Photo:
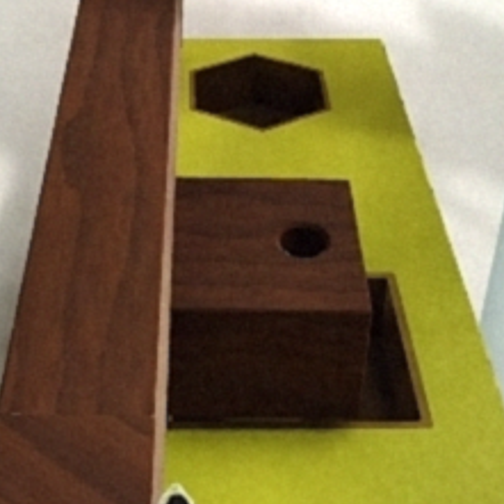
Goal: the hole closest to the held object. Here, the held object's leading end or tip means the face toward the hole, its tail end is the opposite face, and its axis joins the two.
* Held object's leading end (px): (240, 342)
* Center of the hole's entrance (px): (287, 343)
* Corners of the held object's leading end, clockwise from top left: (136, 275), (339, 279), (359, 420), (125, 416)
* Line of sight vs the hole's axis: 48 degrees
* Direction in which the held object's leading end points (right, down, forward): [-0.02, 0.86, 0.52]
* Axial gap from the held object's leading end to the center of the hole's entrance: 0.0030 m
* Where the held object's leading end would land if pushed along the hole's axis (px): (239, 358)
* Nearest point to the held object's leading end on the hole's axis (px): (287, 328)
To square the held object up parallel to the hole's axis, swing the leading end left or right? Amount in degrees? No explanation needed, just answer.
1 degree right
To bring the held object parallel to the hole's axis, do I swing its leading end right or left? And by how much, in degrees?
1 degree right
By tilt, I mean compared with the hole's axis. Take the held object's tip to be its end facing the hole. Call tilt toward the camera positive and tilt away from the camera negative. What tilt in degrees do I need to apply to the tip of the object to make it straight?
+3°
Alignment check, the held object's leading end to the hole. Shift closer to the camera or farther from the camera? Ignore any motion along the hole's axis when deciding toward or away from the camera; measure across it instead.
Farther
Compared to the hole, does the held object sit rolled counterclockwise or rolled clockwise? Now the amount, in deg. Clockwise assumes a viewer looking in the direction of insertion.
1 degree clockwise
